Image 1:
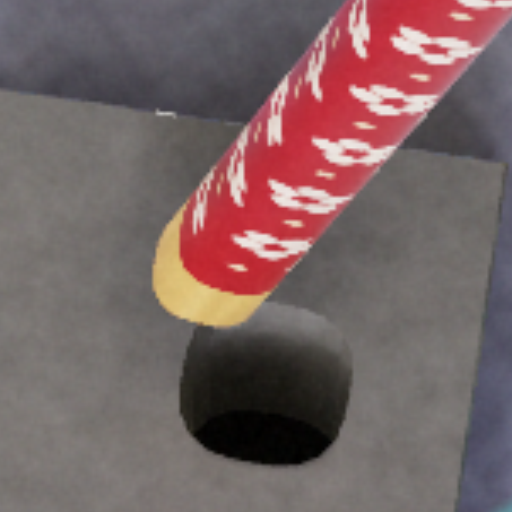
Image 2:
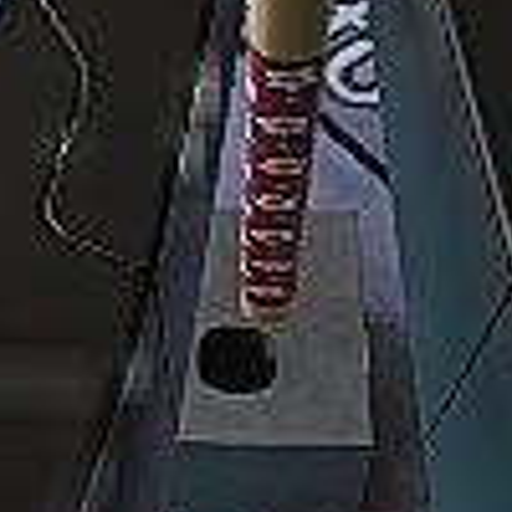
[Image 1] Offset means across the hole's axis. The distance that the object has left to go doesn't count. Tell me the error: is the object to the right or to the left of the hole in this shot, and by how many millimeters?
To the left, 4.5 millimeters
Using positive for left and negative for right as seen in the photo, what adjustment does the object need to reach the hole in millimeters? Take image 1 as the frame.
-4.5 mm
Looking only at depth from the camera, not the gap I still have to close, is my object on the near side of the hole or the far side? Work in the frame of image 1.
It's on the far side.
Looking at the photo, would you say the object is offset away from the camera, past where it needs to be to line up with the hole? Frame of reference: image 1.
Yes
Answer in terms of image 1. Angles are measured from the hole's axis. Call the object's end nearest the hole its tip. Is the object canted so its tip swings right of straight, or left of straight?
Left
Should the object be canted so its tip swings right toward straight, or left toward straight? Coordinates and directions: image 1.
Right
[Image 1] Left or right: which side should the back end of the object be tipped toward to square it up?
Left
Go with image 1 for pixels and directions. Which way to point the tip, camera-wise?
Toward the camera.
